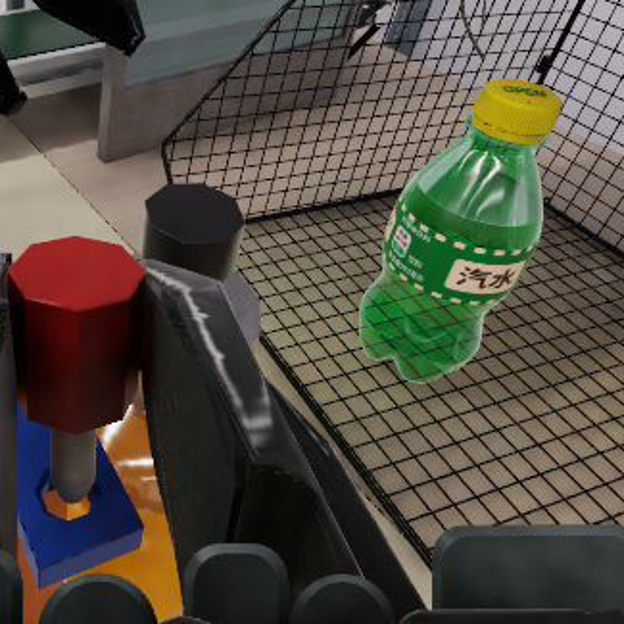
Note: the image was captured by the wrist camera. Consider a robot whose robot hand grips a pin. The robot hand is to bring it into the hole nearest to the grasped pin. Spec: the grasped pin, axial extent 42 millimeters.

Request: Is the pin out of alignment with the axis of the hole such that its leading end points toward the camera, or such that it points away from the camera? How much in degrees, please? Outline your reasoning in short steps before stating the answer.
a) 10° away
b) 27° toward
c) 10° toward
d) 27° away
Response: If it were straight, the pin would be seen about 31° from end-on
It's seen about 41° from end-on
Its tail end leans 41 - 31 = 10° away from the camera, so its leading end points toward the camera
Answer: c
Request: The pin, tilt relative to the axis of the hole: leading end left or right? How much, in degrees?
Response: 2° right
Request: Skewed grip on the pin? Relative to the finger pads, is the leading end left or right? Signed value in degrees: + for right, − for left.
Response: 1
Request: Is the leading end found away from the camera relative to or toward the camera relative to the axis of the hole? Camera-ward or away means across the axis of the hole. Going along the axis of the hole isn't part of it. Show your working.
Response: Leading end at (72, 494), hole at (68, 491)
Gap along the axis ≈ 2.7 mm
Pushed straight in, it lands at (71, 503)
Its miss has a component of 12.1 px toward the camera
Scale that way ≈ 5.74 px/mm
Offset = 12.1 / 5.74 = 2.1 mm
Answer: toward
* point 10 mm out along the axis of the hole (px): (70, 454)
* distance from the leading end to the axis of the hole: 2.2 mm
